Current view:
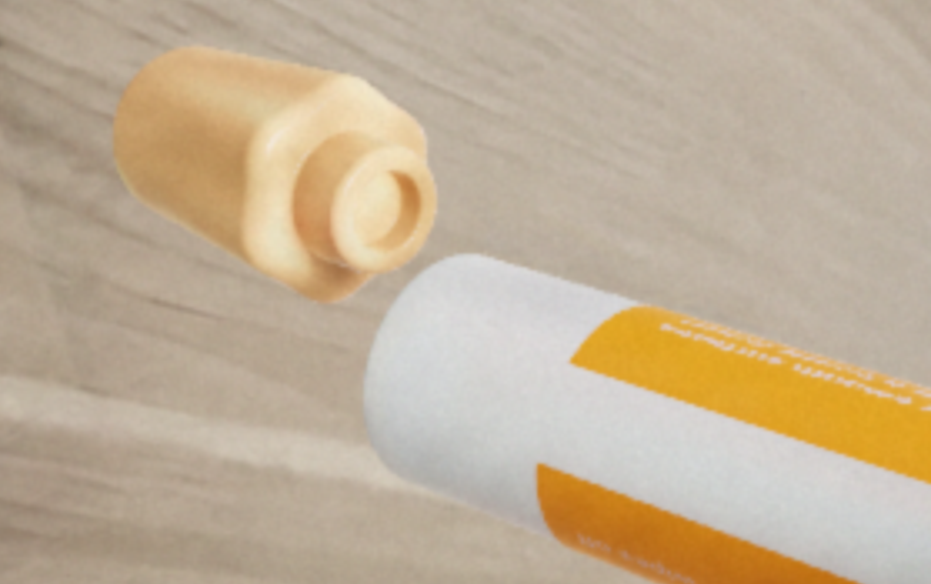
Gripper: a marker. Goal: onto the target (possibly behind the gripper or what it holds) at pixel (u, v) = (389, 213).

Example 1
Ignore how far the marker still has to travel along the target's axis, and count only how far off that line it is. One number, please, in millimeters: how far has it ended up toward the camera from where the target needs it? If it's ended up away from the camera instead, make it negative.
+4 mm
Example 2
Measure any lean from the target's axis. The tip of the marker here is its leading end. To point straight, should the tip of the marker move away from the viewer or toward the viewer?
away
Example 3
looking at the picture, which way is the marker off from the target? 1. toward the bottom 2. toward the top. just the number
1
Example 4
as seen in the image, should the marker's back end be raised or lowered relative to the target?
it should be lowered.
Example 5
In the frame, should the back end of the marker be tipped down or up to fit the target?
down
